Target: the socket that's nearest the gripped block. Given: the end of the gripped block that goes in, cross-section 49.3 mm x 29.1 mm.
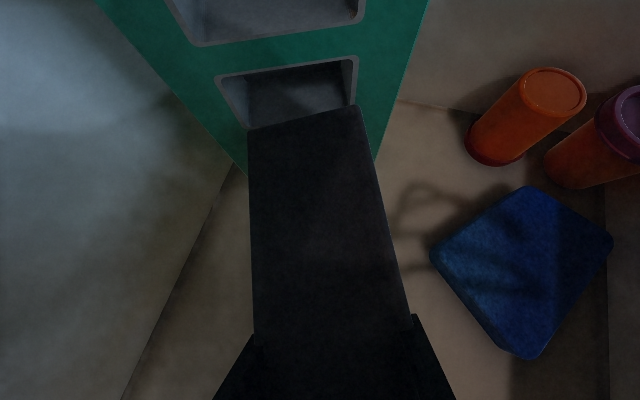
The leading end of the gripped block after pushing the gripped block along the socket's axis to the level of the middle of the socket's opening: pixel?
(306, 114)
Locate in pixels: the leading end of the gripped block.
(308, 134)
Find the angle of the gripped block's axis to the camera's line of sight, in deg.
55 degrees
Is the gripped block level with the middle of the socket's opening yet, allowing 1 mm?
No
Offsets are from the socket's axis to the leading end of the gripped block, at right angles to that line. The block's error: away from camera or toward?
Away from the camera.
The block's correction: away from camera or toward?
Toward the camera.
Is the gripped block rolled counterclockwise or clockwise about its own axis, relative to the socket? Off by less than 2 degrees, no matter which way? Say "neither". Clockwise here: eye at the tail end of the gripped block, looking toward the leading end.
Counterclockwise
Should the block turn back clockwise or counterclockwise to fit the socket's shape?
clockwise
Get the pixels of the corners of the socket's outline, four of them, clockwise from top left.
(218, 78), (353, 58), (349, 113), (247, 127)
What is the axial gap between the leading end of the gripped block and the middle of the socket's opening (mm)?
11 mm
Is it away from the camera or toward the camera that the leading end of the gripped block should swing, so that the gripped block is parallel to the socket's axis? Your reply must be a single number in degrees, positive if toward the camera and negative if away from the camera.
1
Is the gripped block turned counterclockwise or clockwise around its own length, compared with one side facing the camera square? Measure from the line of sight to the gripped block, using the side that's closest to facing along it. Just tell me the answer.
Counterclockwise
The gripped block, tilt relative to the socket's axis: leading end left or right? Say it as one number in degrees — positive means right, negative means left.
-1
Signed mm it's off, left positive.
-5 mm
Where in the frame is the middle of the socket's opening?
(292, 98)
